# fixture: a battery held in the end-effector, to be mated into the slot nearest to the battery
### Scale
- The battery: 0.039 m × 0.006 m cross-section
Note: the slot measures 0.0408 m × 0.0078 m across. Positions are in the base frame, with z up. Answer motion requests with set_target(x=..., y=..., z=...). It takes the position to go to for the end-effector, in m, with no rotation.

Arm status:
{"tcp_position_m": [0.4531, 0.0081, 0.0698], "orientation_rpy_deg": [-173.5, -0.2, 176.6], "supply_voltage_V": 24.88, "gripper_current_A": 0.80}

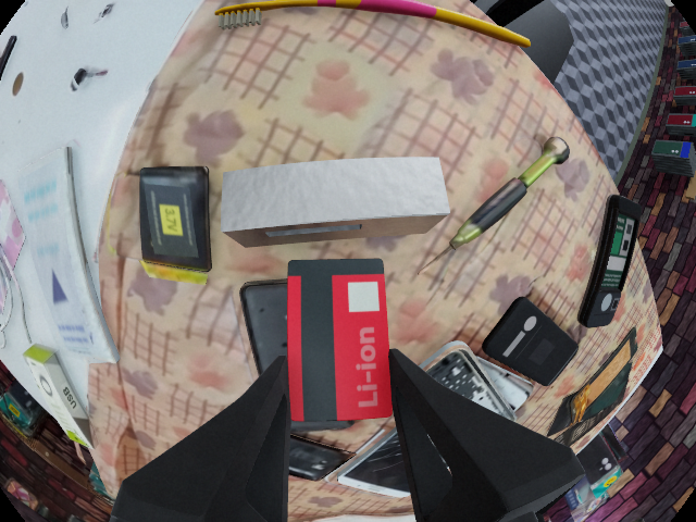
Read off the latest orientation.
[-173.5, -0.2, 176.6]
